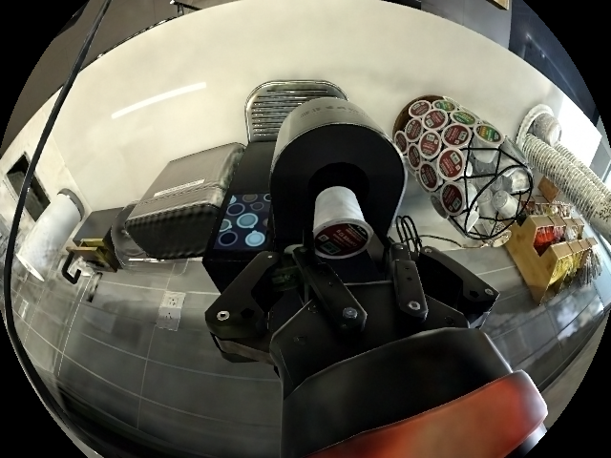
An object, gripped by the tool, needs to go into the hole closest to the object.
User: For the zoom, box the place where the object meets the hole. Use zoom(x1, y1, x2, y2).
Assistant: zoom(260, 140, 400, 280)
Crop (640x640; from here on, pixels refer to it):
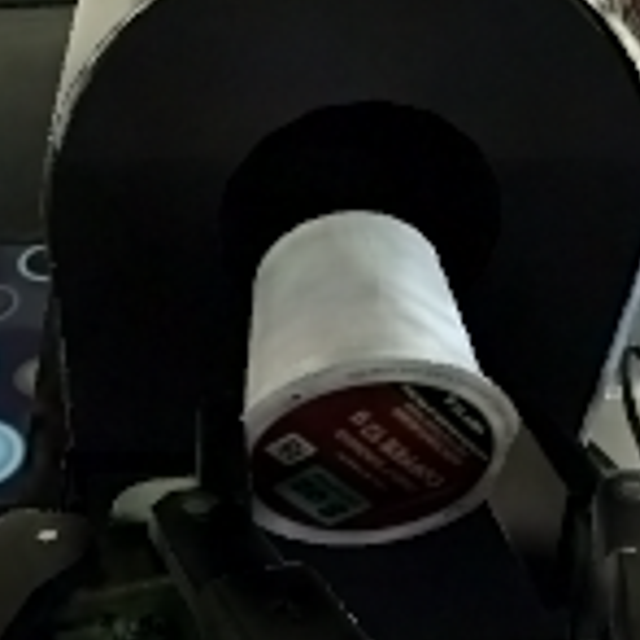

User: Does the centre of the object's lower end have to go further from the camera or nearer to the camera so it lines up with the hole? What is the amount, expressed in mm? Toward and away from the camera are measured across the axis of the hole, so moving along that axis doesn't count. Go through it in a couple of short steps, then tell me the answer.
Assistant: Leading end at (346, 277), hole at (361, 228)
Gap along the axis ≈ 2.7 mm
Pushed straight in, it lands at (344, 269)
Its miss has a component of 36.4 px further from the camera
Scale that way ≈ 4.08 px/mm
Offset = 36.4 / 4.08 = 8.9 mm
Answer: 8.9 mm nearer

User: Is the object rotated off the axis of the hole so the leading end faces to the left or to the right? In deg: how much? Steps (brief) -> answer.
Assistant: Leading end at (346, 277)
30 mm back along its center line: (362, 394)
If it were straight, that would be at (368, 386)
The difference has a component of 7.0 px to the left
At about 5.71 px/mm, that's 7.0 / 5.71 = 1.2 mm
Its tail end leans asin(1.2 / 30) = 2° that way, so its leading end points to the right
Answer: 2° right

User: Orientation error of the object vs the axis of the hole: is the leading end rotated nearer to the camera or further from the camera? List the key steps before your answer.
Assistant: If it were straight, the object would be seen about 39° from end-on
It's seen about 43° from end-on
Its tail end leans 43 - 39 = 4° further from the camera, so its leading end points nearer to the camera
Answer: Nearer
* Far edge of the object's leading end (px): (360, 338)
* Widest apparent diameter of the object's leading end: 180 px
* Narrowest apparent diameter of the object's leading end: 130 px
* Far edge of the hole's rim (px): (383, 333)
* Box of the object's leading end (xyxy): [256, 207, 435, 339]
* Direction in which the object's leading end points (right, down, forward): [0.00, -0.77, 0.64]
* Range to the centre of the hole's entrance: 19.2 cm
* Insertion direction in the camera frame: [-0.03, -0.72, 0.70]
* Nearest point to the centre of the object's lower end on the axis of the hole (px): (363, 236)
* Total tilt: 4°
